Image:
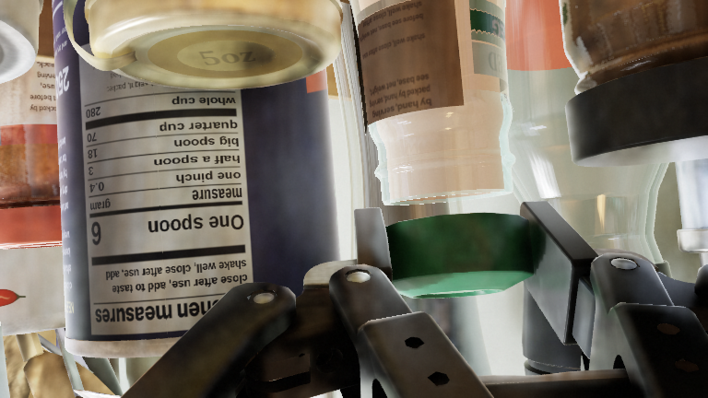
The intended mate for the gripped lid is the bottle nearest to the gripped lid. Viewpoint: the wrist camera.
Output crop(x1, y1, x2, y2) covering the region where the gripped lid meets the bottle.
crop(300, 178, 520, 398)
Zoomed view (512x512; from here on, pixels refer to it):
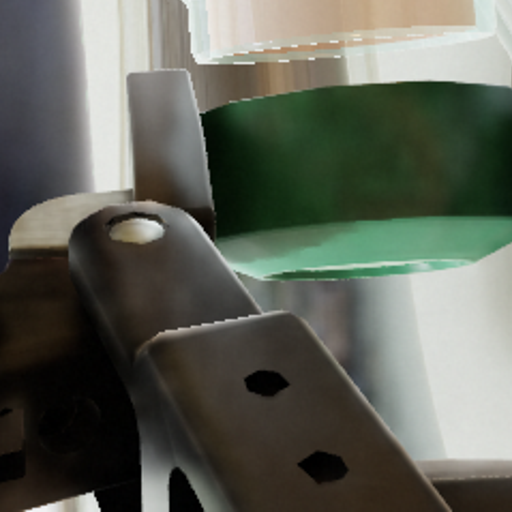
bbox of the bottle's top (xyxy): [193, 33, 496, 64]
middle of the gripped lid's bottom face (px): (349, 118)
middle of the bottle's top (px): (342, 50)
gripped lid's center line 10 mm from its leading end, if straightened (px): (357, 204)
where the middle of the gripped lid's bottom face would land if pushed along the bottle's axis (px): (343, 50)
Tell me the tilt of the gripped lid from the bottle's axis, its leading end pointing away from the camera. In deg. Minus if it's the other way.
10
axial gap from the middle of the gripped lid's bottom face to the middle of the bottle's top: 7.9 mm
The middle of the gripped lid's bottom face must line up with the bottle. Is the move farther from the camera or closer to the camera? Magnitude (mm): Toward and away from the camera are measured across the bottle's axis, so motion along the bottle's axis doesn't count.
Unclear from this view: somewhere between 3.0 mm closer and 17.0 mm farther. I'd look again from closer, or from another side.
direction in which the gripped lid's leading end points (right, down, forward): [-0.06, -0.97, 0.23]
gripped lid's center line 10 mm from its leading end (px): (358, 204)
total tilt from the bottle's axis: 10°
